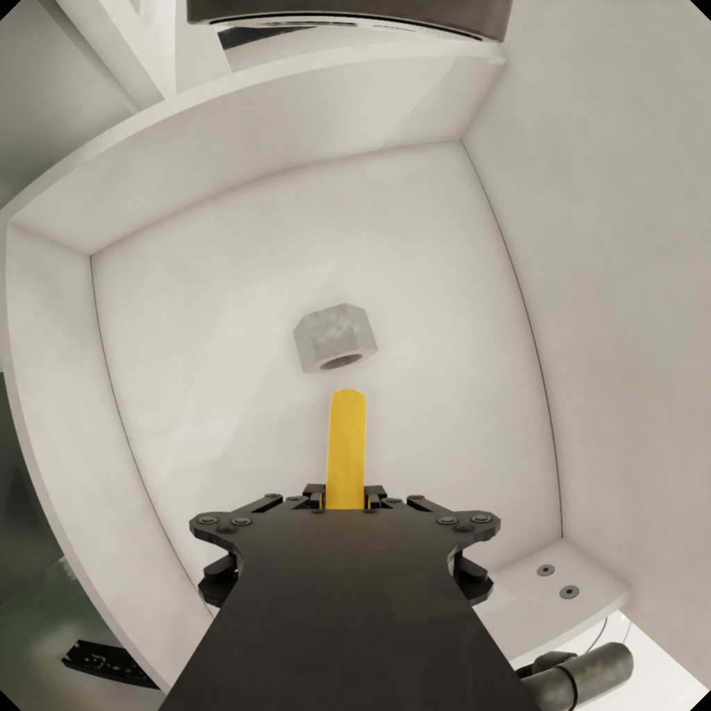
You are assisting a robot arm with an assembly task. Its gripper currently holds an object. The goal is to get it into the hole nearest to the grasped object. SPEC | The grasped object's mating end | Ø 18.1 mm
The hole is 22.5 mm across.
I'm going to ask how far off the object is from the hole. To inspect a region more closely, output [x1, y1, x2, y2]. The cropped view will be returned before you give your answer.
[240, 320, 440, 520]
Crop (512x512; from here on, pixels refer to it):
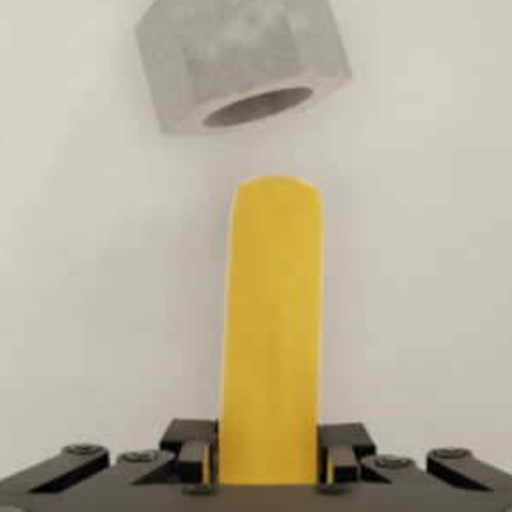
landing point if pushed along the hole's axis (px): [257, 108]
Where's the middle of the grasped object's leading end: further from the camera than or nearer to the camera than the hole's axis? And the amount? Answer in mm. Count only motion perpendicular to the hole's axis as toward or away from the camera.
0.6 mm further
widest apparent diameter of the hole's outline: 116 px
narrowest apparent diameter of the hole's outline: 24 px
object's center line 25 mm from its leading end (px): [273, 309]
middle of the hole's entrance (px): [258, 107]
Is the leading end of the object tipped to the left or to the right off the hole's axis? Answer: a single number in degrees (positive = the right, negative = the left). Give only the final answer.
18.6
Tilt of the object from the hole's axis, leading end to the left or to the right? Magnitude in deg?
18.6° right
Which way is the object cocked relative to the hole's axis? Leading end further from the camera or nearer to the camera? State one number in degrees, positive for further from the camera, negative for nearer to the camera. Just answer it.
1.4
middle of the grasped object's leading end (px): [278, 178]
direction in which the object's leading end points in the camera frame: [0.03, -0.97, 0.24]
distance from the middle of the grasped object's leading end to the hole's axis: 0.6 mm
